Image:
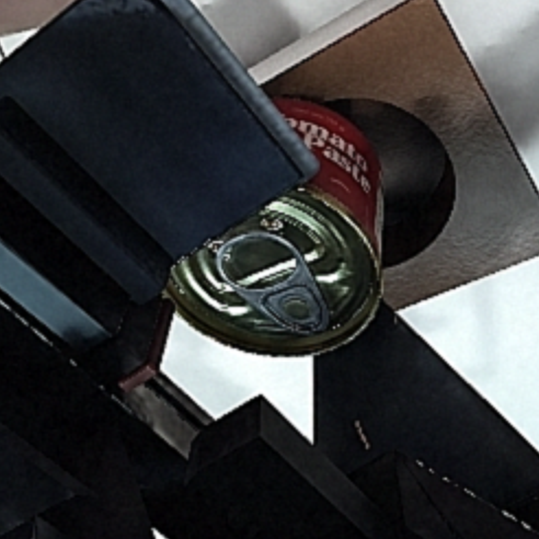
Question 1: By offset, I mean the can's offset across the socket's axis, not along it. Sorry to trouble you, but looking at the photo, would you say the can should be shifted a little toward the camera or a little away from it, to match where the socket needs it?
away
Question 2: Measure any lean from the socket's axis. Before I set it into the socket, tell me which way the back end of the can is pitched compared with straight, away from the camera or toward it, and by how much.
Away from the camera by 8°
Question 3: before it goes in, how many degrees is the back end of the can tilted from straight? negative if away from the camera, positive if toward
-8°
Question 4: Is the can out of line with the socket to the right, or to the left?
left
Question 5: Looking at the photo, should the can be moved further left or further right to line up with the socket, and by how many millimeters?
Further right, 18.8 mm
